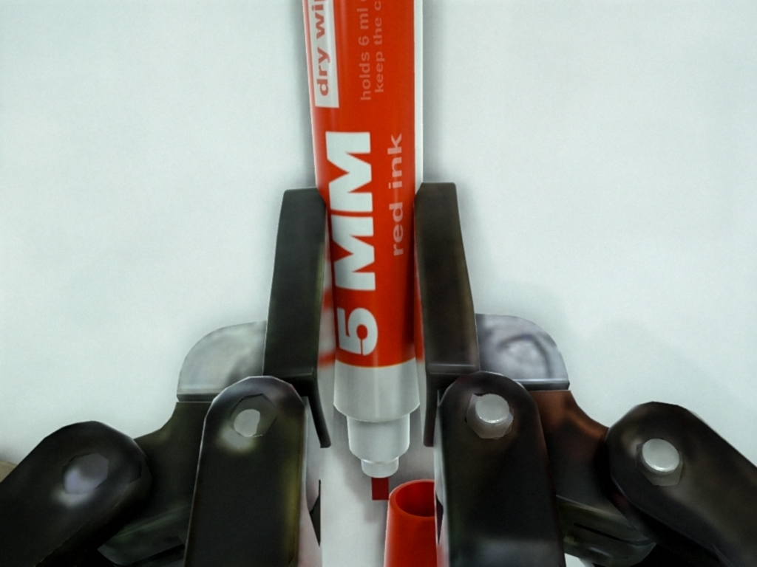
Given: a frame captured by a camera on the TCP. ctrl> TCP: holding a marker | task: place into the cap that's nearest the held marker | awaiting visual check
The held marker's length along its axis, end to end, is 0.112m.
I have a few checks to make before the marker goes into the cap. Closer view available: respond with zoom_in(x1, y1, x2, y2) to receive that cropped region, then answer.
zoom_in(230, 317, 480, 567)
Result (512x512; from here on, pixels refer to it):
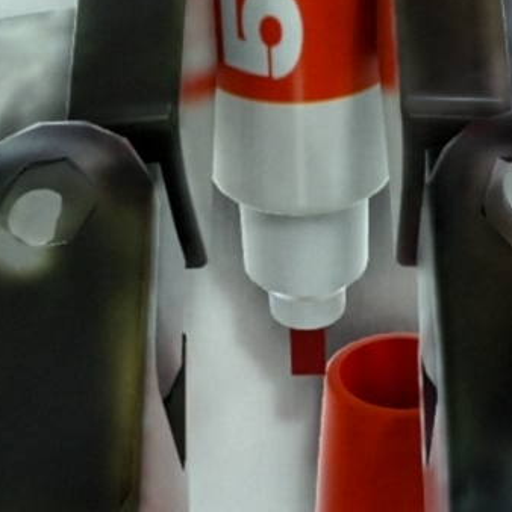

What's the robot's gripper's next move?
Tilt the marker's back end 4° away from the camera, pivoting on its leading end. Shift the marker 9 mm right and 4 mm away from the camera. Then push it straight in.
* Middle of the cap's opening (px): (402, 372)
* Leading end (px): (309, 365)
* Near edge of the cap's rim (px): (404, 409)
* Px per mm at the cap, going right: 10.4
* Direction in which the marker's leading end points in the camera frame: [0.03, 0.94, 0.34]
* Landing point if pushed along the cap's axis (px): (310, 395)
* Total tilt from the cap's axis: 4°
